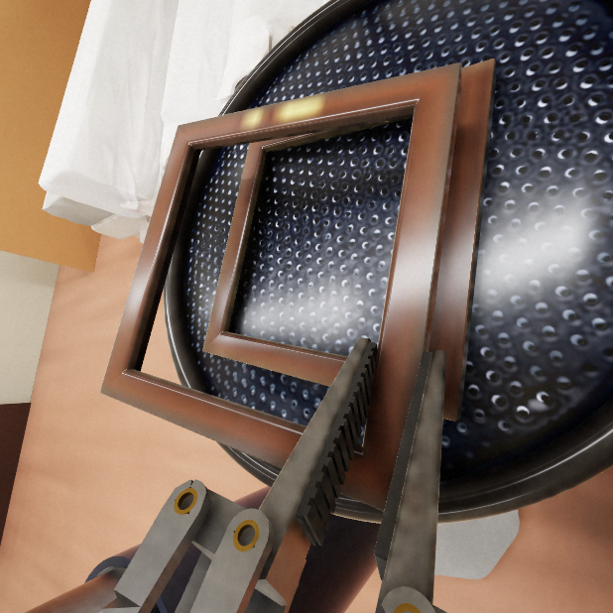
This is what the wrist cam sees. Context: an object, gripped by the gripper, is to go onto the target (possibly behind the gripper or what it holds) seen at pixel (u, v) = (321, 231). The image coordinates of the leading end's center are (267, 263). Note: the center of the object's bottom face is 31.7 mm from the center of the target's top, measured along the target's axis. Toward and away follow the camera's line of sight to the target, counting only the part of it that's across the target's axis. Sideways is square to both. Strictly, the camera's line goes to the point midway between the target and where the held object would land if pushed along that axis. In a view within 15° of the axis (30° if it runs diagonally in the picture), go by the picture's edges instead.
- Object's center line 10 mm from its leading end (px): (256, 257)
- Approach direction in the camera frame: [0.53, 0.21, 0.82]
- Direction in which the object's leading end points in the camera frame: [0.42, 0.23, 0.88]
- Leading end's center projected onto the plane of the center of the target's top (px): (300, 278)

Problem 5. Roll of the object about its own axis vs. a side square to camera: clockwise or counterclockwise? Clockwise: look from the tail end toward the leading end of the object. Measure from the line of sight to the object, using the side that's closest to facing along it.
Counterclockwise

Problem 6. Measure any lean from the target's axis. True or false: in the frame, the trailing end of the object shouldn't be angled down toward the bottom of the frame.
False

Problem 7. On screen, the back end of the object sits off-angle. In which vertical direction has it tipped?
Up

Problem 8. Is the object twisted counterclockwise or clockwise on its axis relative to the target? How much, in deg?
0°

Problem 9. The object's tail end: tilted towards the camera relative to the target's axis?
Yes

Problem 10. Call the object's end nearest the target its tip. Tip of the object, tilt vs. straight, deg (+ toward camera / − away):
-6°
